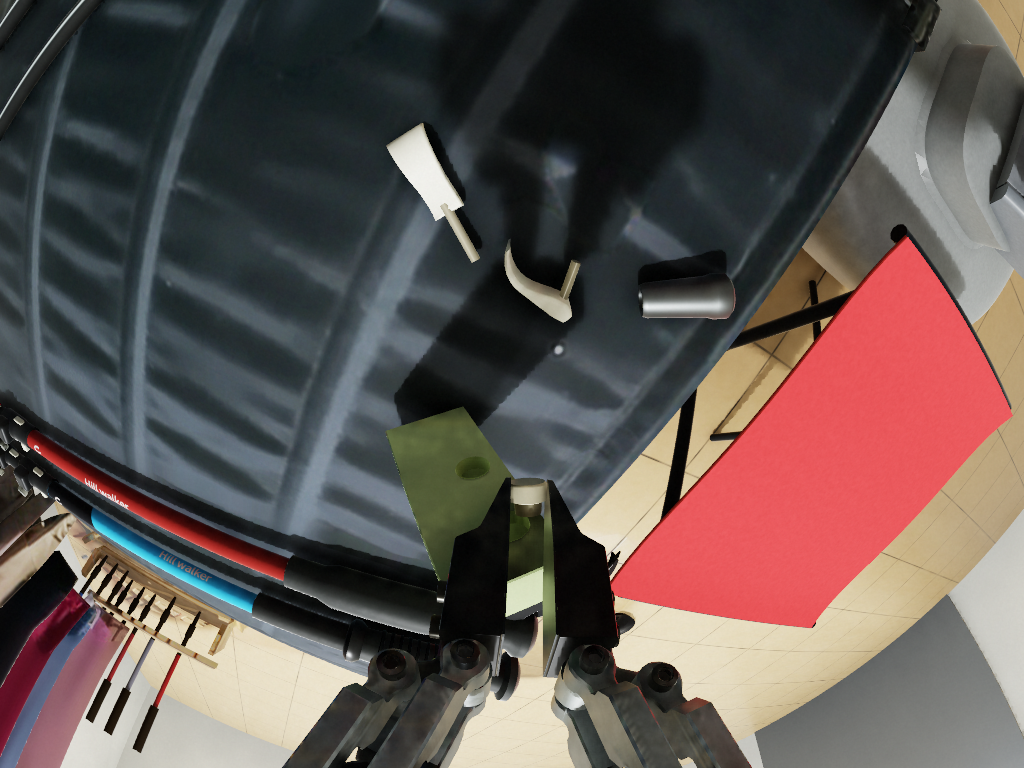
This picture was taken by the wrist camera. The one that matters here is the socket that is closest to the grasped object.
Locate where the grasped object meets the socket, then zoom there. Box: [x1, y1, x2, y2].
[480, 440, 620, 580]
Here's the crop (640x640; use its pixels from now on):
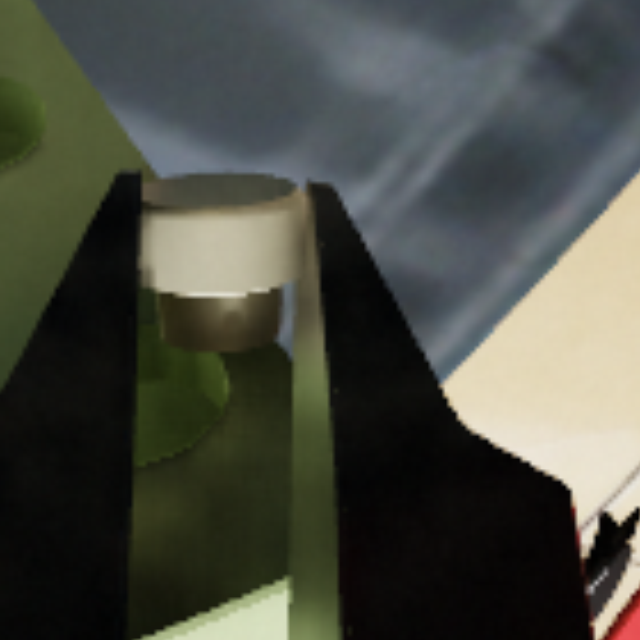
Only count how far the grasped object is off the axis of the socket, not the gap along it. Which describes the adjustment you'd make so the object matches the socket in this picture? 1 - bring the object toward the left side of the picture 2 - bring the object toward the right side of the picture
1
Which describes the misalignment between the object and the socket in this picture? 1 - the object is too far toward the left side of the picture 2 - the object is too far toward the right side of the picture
2
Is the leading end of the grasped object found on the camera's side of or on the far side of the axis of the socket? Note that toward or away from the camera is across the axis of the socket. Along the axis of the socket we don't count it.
Camera's side
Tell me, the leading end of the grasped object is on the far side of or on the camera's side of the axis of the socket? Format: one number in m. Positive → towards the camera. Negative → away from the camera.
0.0012
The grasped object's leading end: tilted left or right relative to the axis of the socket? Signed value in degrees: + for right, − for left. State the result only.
-6.2
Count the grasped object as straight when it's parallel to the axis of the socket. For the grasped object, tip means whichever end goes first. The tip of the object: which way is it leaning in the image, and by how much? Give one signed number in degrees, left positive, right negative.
6.2°
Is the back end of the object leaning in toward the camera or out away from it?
away
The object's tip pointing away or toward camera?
toward
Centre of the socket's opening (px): (131, 392)
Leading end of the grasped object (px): (220, 334)
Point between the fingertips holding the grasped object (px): (218, 178)
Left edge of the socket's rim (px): (33, 406)
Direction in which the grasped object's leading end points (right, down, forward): [0.04, 1.00, 0.00]
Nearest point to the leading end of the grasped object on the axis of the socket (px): (121, 336)
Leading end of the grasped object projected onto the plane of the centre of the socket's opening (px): (228, 391)
